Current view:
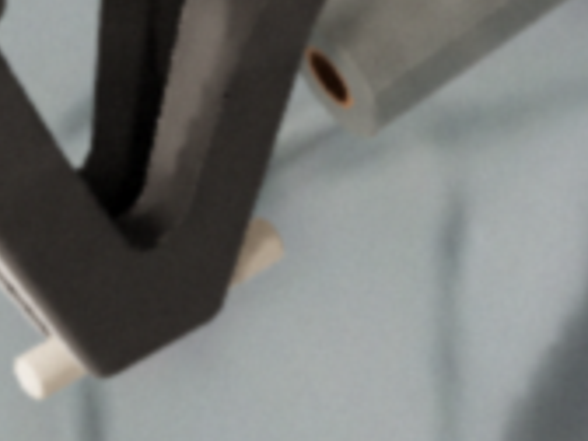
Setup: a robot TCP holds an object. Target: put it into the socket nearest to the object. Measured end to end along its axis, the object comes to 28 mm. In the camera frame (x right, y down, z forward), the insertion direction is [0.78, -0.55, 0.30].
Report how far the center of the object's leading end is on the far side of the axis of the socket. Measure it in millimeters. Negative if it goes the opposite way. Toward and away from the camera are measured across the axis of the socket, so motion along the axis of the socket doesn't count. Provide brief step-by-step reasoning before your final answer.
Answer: Leading end at (272, 236), socket at (328, 77)
Gap along the axis ≈ 12.6 mm
Pushed straight in, it lands at (377, 162)
Its miss has a component of 9.0 px farther from the camera
Scale that way ≈ 3.36 px/mm
Offset = 9.0 / 3.36 = 2.7 mm
Final answer: 2.7

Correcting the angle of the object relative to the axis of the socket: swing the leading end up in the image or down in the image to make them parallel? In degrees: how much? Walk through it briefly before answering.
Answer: Leading end at (272, 236)
20 mm back along its center line: (98, 338)
If it were straight, that would be at (102, 354)
The difference has a component of 15.9 px up in the image
At about 10.85 px/mm, that's 15.9 / 10.85 = 1.5 mm
Its tail end leans asin(1.5 / 20) = 4° that way, so its leading end points down in the image
Final answer: up, 4 degrees

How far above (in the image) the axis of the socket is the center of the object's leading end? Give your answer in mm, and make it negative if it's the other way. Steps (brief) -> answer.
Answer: Leading end at (272, 236), socket at (328, 77)
Gap along the axis ≈ 12.6 mm
Pushed straight in, it lands at (377, 162)
Its miss has a component of 97.4 px down in the image
Scale that way ≈ 10.69 px/mm
Offset = 97.4 / 10.69 = 9.1 mm
Final answer: -9.1
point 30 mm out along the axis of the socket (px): (74, 254)
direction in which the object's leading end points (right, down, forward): [0.80, -0.47, 0.37]
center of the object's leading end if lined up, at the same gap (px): (223, 150)
